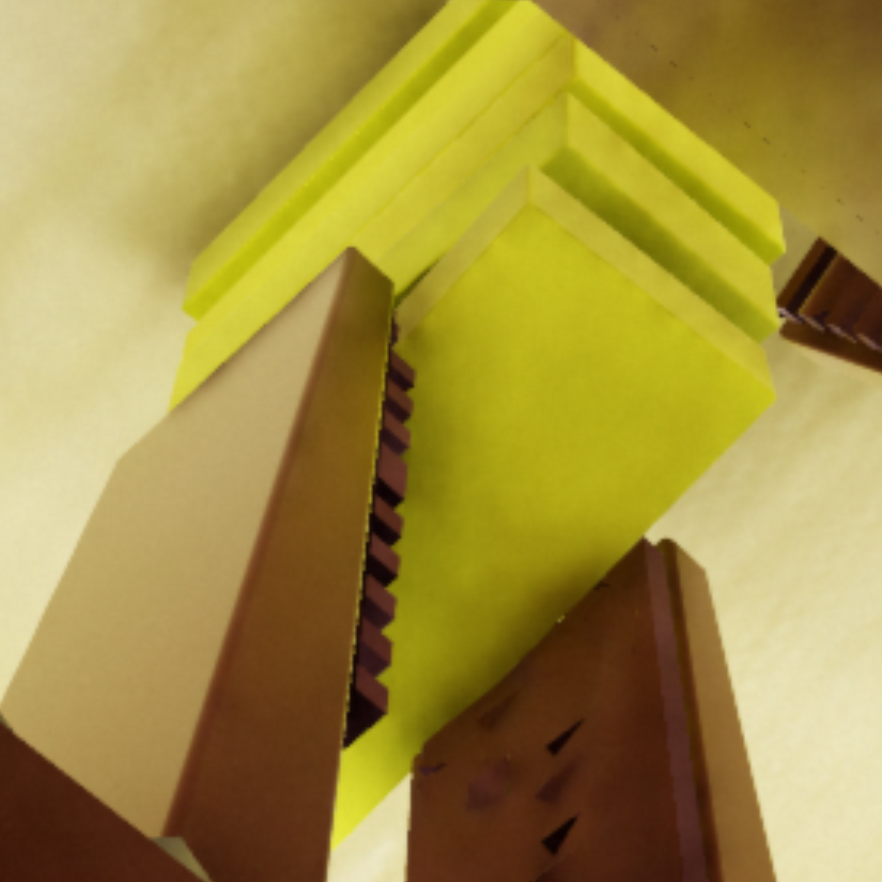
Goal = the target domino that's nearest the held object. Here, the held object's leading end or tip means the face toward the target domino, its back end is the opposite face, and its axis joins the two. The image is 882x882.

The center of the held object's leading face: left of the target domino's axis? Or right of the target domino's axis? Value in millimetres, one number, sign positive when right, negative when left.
-0.8
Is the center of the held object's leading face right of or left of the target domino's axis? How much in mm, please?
Left, 0.8 mm
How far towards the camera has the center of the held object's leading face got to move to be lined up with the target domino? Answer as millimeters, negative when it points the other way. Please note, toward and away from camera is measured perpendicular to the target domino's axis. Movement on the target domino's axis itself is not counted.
+0.2
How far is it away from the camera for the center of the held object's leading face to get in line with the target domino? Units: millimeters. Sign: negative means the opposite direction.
-0.2
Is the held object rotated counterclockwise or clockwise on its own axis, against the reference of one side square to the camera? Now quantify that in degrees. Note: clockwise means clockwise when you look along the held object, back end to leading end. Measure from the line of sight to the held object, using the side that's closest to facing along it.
Clockwise, 36 deg
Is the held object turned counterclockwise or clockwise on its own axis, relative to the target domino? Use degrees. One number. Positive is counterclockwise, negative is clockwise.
+4
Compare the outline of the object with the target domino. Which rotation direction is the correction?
Clockwise
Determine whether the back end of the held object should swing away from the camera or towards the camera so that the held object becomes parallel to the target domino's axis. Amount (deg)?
Away, 10 deg
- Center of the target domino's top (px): (438, 438)
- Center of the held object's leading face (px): (423, 498)
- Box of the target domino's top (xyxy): [112, 140, 786, 690]
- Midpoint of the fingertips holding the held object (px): (414, 527)
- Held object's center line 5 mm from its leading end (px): (420, 536)
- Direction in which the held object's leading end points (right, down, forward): [-0.02, -0.39, 0.92]
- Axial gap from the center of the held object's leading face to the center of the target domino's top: 6.3 mm
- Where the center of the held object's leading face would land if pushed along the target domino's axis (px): (427, 439)
